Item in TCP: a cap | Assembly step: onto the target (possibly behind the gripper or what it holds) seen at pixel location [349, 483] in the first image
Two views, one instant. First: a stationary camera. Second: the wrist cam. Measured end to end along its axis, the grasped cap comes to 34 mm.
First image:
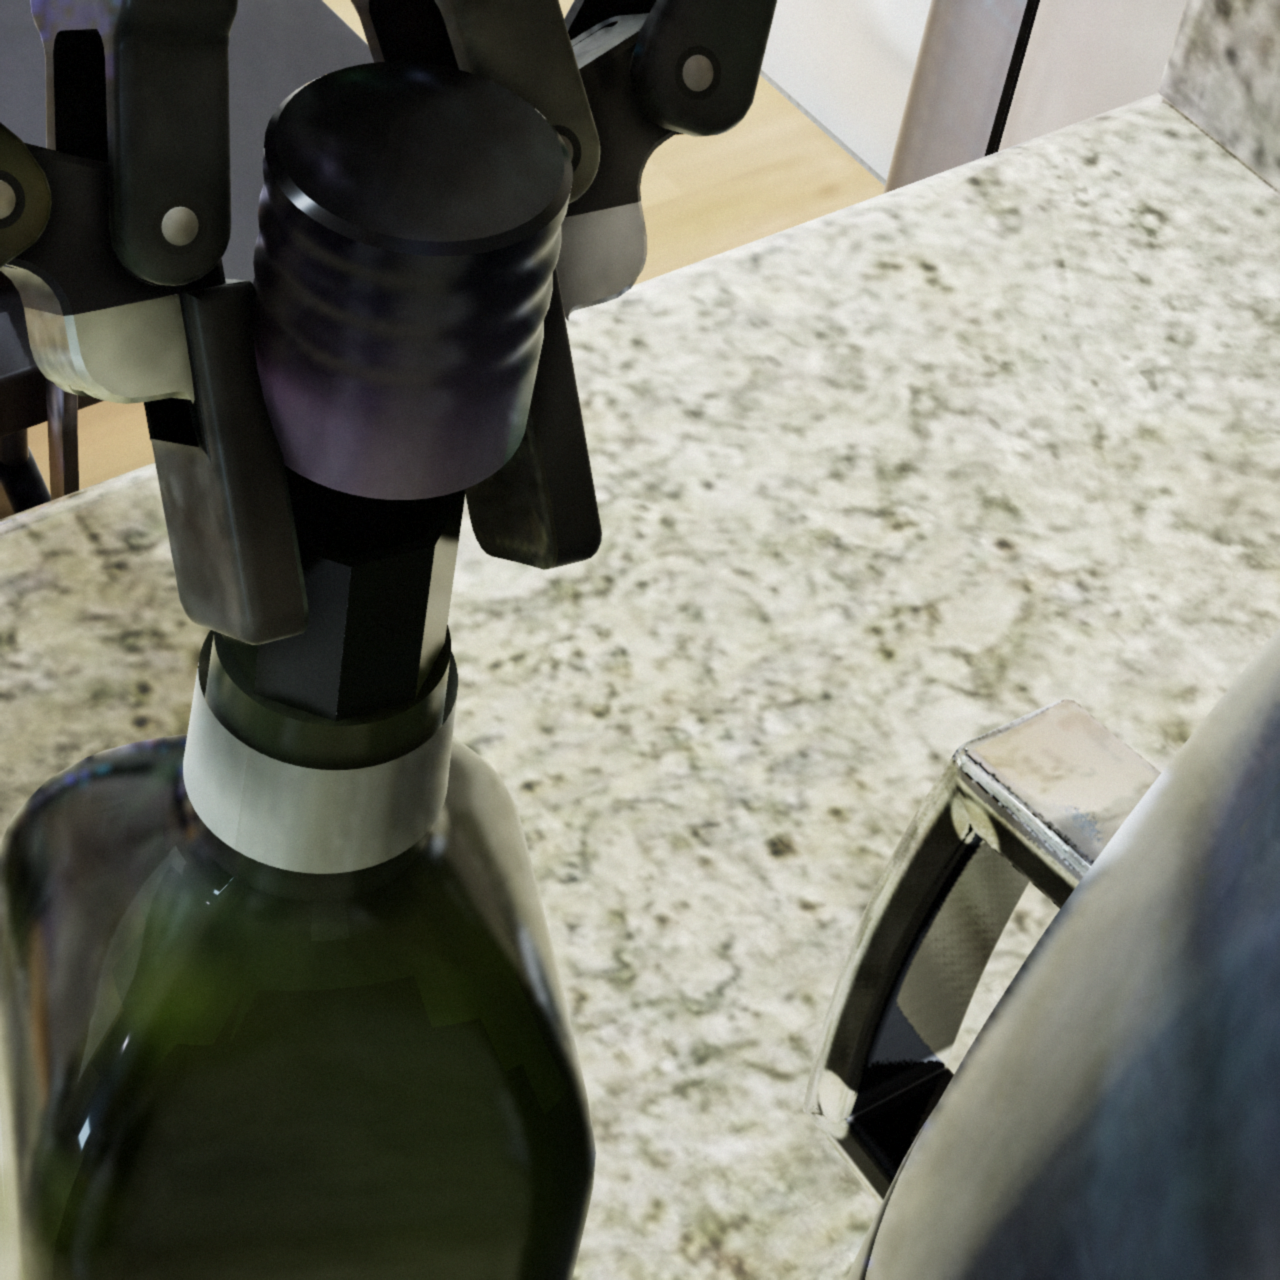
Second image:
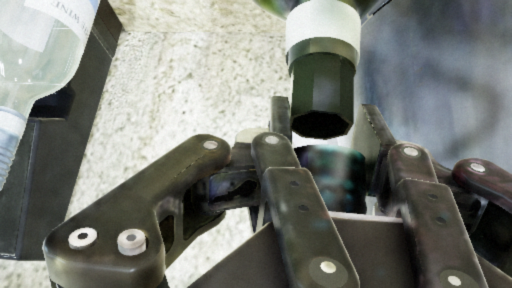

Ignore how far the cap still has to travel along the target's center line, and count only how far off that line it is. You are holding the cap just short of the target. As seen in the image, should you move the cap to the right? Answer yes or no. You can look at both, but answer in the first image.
No
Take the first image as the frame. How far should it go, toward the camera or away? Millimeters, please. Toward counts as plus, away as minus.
-1 mm
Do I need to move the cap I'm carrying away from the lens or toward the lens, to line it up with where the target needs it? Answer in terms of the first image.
I need to move it away from the lens.
